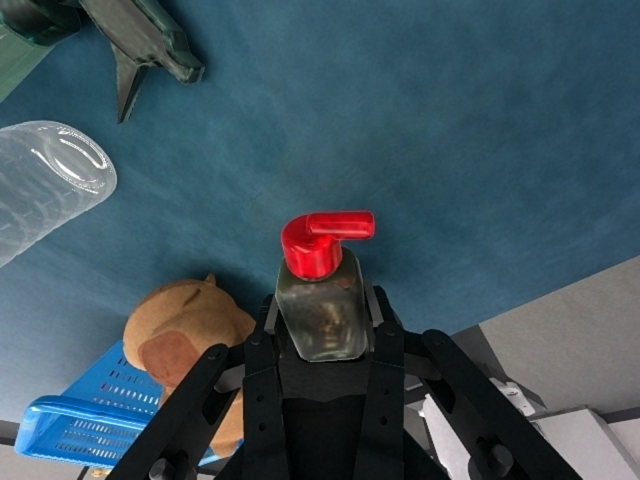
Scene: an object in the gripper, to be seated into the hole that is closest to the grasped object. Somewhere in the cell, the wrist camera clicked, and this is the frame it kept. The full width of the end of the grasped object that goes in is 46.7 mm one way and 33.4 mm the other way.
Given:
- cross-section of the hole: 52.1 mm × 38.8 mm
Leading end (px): (331, 338)
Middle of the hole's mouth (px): (331, 335)
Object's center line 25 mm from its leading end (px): (327, 318)
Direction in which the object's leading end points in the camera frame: [0.14, 0.77, 0.63]
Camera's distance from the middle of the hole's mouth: 18.9 cm
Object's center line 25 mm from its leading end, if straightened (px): (330, 317)
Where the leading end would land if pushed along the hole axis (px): (331, 340)
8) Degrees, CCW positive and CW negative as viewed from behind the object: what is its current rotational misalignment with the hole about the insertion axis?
2°
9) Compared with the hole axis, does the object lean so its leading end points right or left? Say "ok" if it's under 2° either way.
Right
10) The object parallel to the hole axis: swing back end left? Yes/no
No
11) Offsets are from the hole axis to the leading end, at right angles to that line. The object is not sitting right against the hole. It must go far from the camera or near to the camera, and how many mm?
Far from the camera, by 3.8 mm.
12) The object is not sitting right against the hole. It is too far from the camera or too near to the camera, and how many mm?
Too near to the camera, by 3.8 mm.
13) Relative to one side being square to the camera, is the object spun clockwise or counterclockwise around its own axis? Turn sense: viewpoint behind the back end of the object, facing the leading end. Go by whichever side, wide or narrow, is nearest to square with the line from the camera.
Clockwise
